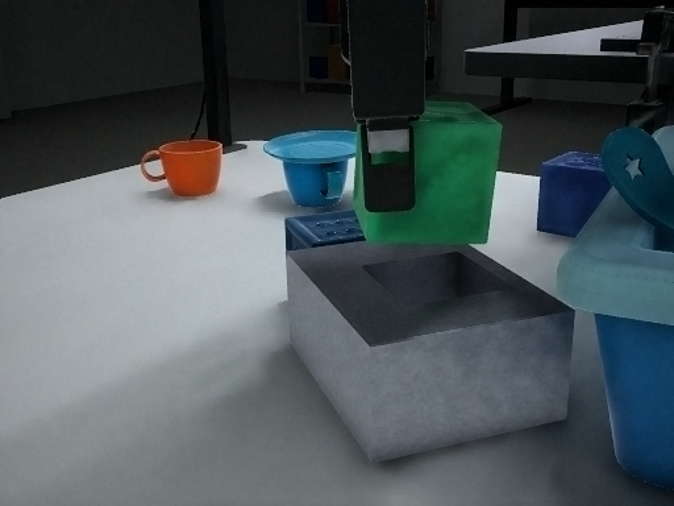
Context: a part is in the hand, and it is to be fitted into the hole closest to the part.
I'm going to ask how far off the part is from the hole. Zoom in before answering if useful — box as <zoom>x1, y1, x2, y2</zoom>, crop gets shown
<zoom>270, 70, 580, 380</zoom>
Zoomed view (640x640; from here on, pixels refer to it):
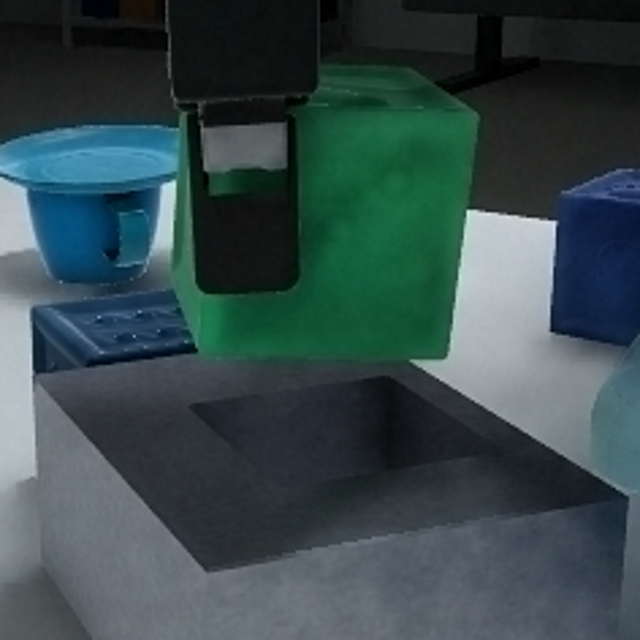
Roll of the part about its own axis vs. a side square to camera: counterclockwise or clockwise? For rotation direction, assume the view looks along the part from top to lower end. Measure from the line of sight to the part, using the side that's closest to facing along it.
Counterclockwise
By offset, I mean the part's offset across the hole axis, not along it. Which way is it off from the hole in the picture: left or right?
Left
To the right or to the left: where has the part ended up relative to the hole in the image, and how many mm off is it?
To the left, 9 mm
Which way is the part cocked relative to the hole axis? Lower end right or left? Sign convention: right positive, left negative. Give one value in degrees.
-4
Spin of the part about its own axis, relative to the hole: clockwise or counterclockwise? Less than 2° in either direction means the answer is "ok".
Clockwise
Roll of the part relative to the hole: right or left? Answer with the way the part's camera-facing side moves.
Left
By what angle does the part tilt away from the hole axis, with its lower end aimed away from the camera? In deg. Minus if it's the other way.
1
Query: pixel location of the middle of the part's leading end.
(300, 320)
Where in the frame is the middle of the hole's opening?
(338, 426)
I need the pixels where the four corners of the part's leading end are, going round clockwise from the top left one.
(169, 282), (388, 286), (450, 363), (198, 360)
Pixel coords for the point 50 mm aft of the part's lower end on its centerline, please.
(320, 99)
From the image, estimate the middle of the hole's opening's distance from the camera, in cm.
37.6 cm
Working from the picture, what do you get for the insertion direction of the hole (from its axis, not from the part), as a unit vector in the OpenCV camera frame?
[0.03, 0.94, 0.33]
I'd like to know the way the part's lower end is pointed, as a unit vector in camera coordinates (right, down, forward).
[-0.05, 0.94, 0.35]
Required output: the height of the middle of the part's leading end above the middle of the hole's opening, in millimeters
26 mm
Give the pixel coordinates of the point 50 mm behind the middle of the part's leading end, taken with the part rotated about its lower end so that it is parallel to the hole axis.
(302, 98)
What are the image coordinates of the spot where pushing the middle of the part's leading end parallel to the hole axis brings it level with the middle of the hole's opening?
(300, 428)
